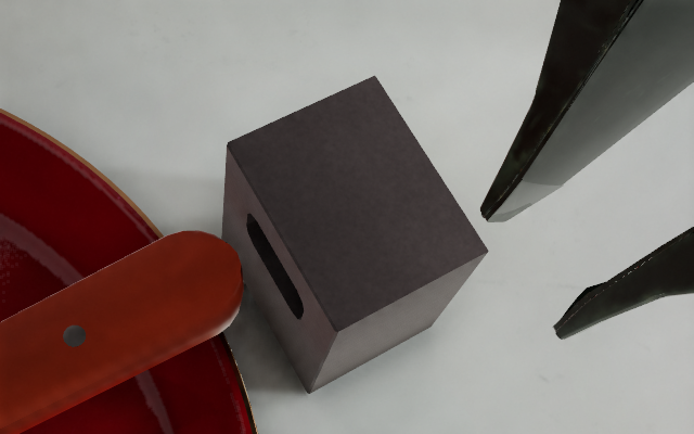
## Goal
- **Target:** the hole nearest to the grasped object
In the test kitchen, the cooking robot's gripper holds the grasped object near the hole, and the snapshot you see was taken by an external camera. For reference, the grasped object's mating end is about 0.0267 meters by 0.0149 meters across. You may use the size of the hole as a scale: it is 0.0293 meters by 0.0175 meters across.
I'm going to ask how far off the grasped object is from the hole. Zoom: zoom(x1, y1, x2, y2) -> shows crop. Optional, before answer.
zoom(0, 4, 430, 434)
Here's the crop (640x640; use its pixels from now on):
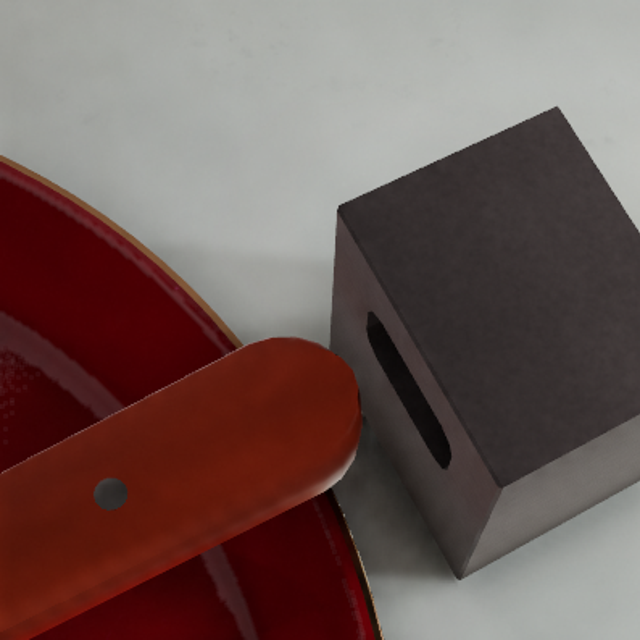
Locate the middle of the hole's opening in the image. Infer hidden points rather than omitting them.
[407, 390]
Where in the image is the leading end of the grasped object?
[351, 384]
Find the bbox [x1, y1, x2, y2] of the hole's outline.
[366, 311, 451, 470]
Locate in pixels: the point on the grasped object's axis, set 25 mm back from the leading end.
[216, 453]
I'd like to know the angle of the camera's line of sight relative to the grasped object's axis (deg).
79
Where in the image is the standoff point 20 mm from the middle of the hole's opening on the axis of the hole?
[303, 443]
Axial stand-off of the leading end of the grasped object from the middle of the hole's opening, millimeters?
8.8 mm
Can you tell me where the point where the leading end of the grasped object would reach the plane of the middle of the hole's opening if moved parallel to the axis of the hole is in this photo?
[397, 362]
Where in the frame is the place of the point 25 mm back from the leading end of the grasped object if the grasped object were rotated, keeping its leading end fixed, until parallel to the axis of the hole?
[215, 452]
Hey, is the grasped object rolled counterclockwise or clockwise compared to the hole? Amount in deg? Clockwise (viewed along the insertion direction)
2° clockwise
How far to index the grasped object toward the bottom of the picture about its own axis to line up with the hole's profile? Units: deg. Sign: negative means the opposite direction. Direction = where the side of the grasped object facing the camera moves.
-2
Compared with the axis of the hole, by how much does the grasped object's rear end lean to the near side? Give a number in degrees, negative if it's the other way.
0
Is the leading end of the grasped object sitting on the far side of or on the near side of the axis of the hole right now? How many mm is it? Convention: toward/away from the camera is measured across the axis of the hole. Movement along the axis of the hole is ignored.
2.6 mm to the near side
